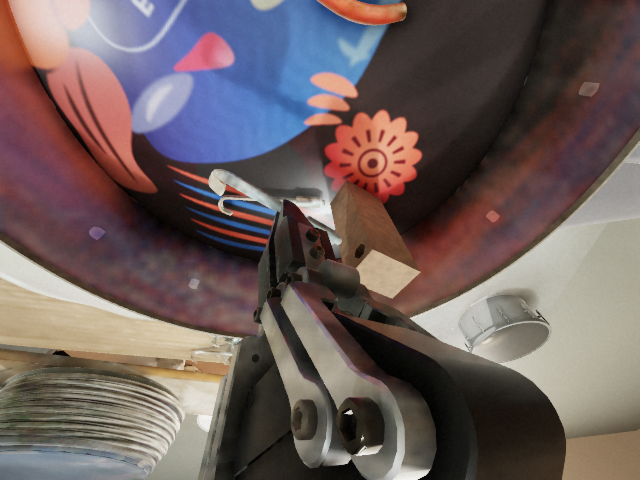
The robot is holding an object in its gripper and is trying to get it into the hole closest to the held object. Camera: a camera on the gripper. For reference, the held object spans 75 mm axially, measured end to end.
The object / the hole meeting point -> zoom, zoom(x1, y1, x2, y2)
zoom(310, 210, 410, 310)
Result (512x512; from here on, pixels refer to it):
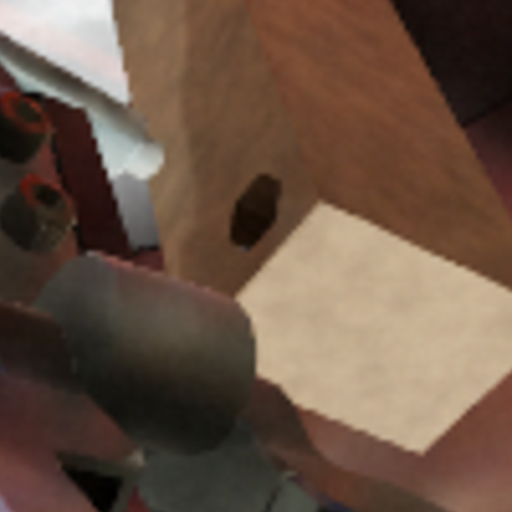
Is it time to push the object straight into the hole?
Not yet. Tilt the object's rear end 4 degrees down in the image and 8 degrees towards the camera, pivoting on its leading end. Shift the object 6.2 mm towards the camera. Then guide it straight in.
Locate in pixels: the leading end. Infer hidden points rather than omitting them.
x=157, y=163
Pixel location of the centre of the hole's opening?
x=254, y=211
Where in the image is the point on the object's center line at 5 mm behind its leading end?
x=119, y=141
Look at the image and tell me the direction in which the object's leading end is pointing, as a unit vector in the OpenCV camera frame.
[0.85, 0.47, 0.22]
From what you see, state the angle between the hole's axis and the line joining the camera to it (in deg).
60
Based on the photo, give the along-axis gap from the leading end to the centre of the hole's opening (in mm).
10.2
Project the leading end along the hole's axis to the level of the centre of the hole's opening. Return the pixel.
x=231, y=197
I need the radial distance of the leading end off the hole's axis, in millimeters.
6.2
